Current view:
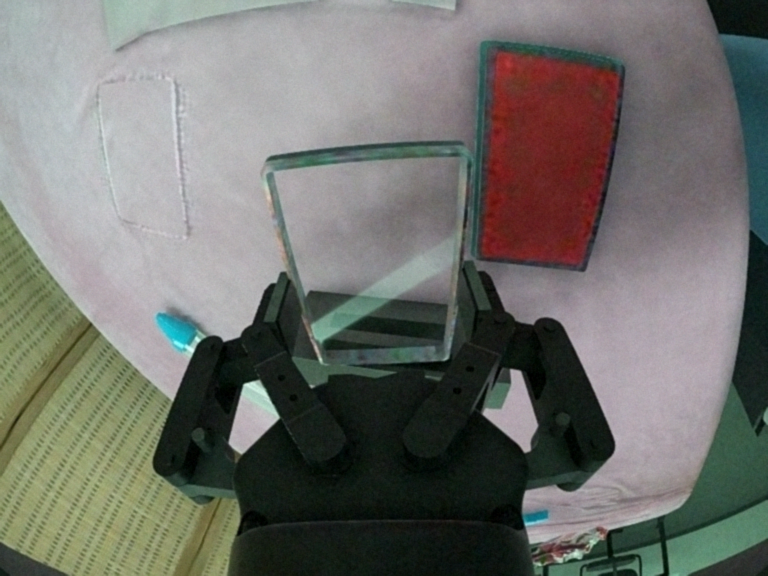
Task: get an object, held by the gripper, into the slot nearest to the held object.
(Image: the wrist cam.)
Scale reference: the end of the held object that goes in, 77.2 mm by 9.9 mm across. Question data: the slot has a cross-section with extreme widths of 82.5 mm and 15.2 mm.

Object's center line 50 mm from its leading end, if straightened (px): (382, 291)
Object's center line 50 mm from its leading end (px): (382, 300)
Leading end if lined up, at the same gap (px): (384, 353)

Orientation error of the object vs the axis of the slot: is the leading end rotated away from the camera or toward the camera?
Away

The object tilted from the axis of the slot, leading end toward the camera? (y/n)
No
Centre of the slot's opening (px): (384, 355)

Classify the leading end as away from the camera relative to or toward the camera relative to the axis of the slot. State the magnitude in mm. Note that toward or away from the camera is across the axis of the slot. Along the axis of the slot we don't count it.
Toward, 3.6 mm

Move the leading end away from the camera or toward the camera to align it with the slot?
Away

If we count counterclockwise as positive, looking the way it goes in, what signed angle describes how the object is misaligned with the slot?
12.5°

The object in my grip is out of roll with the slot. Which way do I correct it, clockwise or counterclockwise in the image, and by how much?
Clockwise, by 12.5°.
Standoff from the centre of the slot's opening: 2.1 mm
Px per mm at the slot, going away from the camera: 1.2
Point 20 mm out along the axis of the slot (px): (383, 332)
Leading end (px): (384, 357)
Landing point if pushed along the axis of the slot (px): (384, 359)
